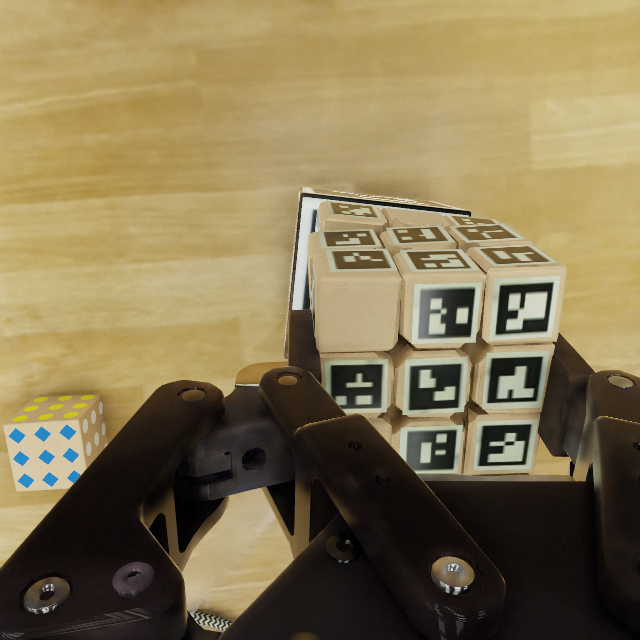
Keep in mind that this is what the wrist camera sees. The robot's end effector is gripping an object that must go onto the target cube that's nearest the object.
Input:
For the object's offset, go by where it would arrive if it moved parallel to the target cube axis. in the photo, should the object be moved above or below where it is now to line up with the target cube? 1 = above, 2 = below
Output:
1
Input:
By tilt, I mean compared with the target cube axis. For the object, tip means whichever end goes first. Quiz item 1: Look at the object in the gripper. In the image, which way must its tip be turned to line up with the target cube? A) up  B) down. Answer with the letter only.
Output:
B
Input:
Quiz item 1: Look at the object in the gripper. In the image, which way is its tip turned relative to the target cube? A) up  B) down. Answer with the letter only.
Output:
A
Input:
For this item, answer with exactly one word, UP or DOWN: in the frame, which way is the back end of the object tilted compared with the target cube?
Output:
DOWN
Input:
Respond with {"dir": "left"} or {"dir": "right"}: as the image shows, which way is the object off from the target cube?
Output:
{"dir": "right"}
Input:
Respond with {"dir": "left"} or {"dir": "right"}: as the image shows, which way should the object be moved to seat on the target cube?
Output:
{"dir": "left"}
